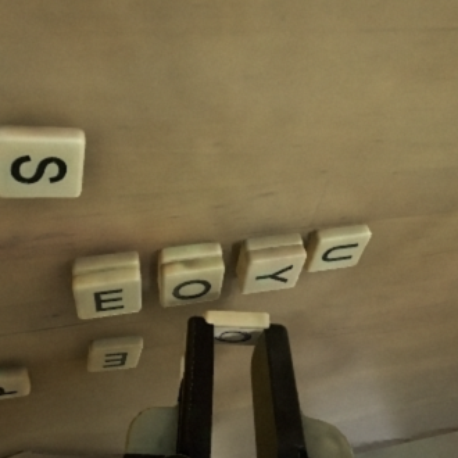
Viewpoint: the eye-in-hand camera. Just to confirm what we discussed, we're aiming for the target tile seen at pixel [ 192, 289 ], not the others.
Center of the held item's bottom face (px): [233, 321]
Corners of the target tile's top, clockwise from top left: [161, 276], [226, 267], [220, 300], [160, 309]
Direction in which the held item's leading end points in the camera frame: [0.02, -0.79, 0.61]
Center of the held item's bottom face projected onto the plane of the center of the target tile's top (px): [226, 293]
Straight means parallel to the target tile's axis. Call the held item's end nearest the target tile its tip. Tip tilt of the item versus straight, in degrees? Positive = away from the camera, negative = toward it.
-6°
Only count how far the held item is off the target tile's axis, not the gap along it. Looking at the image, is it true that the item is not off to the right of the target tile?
No
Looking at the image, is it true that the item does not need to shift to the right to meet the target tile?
Yes
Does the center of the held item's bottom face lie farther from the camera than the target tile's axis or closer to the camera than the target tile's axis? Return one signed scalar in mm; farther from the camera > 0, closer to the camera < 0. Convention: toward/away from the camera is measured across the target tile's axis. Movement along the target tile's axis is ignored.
8.0
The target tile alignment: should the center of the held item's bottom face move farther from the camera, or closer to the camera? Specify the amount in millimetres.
Closer, 8.0 mm
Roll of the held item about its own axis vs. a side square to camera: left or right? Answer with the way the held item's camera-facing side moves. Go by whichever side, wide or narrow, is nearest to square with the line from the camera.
Right
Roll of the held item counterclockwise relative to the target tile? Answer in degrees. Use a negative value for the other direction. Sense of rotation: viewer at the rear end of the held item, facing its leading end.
2
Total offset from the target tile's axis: 12.7 mm
